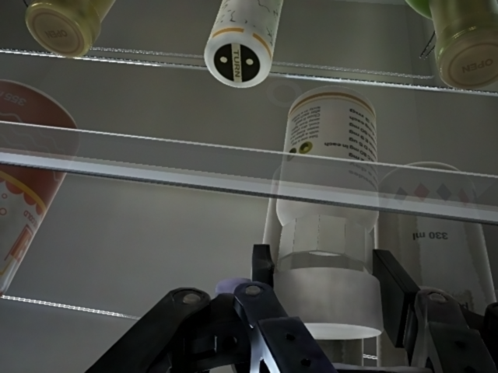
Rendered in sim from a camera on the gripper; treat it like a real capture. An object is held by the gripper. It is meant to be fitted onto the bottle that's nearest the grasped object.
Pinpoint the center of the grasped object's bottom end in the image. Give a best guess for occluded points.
(321, 282)

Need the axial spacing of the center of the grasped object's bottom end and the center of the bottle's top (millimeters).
5

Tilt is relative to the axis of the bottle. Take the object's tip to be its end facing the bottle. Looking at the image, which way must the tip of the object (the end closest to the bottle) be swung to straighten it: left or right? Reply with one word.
right

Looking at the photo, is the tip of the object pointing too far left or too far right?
It's pointing too far left.

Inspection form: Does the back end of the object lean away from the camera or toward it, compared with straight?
The back end leans 6° away from the camera.

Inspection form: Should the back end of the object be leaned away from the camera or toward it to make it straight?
The back end should be leaned 6° toward the camera.

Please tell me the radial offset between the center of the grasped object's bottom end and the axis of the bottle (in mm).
0
